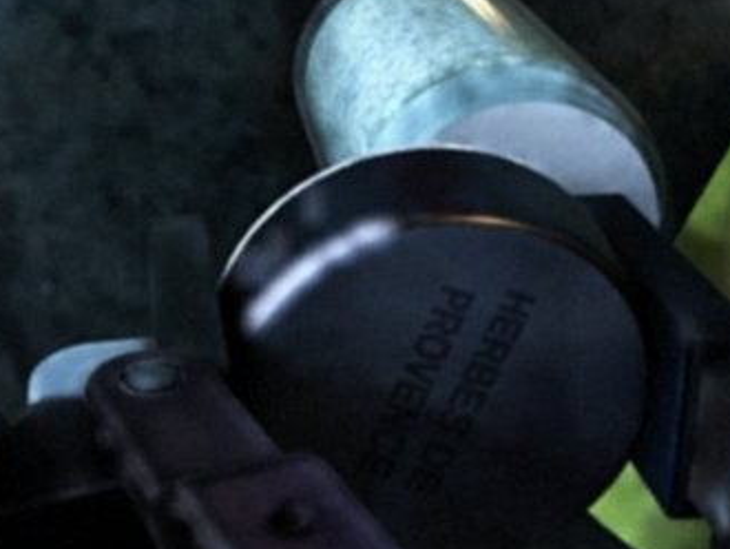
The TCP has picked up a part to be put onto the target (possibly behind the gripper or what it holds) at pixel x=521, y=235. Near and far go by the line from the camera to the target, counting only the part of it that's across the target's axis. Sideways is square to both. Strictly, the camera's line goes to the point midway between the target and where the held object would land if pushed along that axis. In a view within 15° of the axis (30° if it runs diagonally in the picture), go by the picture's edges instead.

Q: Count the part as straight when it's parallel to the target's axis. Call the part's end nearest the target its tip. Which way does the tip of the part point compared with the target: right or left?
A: Right
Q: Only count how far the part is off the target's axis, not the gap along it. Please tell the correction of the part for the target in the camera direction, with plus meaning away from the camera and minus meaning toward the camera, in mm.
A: +11.7 mm
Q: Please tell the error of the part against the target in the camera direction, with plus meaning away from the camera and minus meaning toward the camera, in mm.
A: -11.7 mm
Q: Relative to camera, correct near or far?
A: Far
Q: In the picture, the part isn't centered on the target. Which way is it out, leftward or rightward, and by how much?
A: Leftward, 16.5 mm
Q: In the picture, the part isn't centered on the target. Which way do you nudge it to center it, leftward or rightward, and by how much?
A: Rightward, 16.5 mm
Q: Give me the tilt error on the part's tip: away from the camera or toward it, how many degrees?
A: Toward the camera, 6°
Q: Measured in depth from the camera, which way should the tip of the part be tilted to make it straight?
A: Away from the camera
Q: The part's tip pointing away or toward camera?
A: toward
